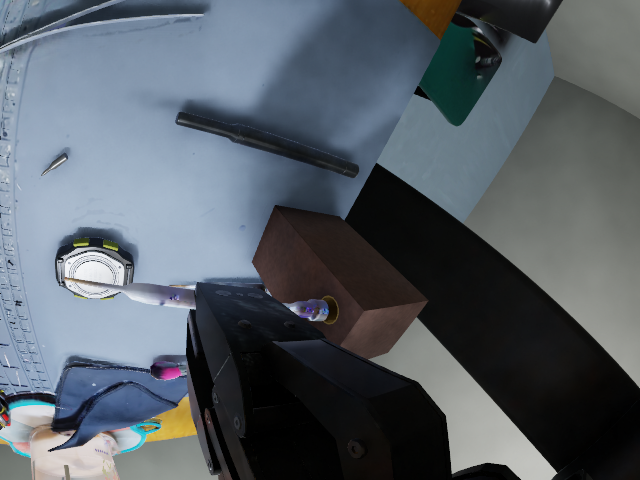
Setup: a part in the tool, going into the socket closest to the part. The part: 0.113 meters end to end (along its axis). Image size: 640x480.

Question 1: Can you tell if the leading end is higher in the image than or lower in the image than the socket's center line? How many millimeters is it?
0.0 mm
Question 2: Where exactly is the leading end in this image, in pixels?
(321, 310)
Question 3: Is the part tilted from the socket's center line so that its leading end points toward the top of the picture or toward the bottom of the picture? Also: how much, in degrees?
6.7° down
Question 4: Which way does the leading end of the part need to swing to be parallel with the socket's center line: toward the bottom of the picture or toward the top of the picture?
up
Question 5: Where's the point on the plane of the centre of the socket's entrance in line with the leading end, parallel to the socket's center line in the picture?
(325, 310)
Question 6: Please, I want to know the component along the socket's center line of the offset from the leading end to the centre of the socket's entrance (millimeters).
2.5
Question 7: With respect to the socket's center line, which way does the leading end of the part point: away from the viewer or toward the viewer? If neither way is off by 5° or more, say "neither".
neither
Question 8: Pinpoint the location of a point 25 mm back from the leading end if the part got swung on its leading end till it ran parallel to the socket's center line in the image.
(278, 314)
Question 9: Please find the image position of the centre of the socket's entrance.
(328, 309)
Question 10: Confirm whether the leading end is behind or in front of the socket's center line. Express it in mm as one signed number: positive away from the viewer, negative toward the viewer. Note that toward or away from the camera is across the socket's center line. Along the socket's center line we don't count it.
2.0
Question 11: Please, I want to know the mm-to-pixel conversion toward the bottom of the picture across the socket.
2.0
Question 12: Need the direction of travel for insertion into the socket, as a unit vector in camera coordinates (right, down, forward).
[0.75, 0.08, 0.66]
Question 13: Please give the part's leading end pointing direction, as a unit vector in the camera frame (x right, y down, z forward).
[0.77, 0.18, 0.61]
